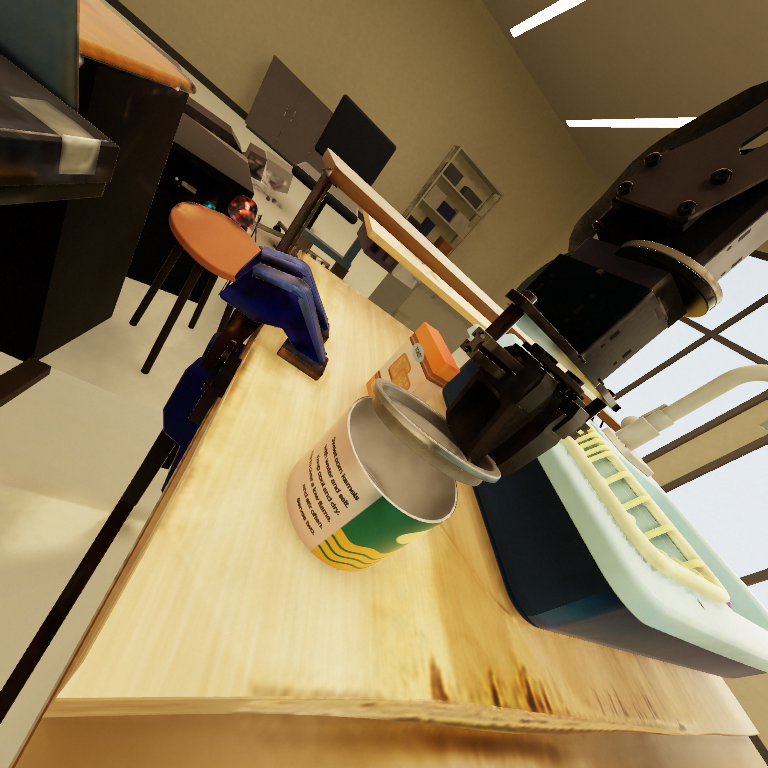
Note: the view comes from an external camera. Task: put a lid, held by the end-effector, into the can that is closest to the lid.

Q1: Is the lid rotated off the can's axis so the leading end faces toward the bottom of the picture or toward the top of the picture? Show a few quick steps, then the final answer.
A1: Leading end at [424, 438]
10 mm back along its center line: [438, 420]
If it were straight, that would be at [440, 425]
The difference has a component of 5.0 px toward the top of the picture
At about 2.35 px/mm, that's 5.0 / 2.35 = 2.1 mm
Its rear end leans asin(2.1 / 10) = 12° that way, so its leading end points toward the bottom of the picture
Answer: Down
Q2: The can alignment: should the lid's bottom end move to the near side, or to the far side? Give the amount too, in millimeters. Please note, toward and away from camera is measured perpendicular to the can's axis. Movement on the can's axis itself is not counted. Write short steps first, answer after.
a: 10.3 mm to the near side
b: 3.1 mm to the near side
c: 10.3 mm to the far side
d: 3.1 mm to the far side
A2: Leading end at [424, 438], can at [406, 451]
Gap along the axis ≈ 9.9 mm
Pushed straight in, it lands at [409, 450]
Its miss has a component of 3.5 px to the far side
Scale that way ≈ 1.14 px/mm
Offset = 3.5 / 1.14 = 3.1 mm
Answer: b
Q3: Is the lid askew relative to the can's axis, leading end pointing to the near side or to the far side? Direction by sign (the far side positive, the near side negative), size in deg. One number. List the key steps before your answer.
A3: If it were straight, the lid would be seen about 63° from end-on
It's seen about 77° from end-on
Its rear end leans 77 - 63 = 14° to the far side, so its leading end points to the near side
Answer: -14
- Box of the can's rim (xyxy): [349, 398, 455, 520]
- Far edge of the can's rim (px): [429, 432]
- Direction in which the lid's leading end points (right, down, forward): [-0.58, 0.80, 0.16]
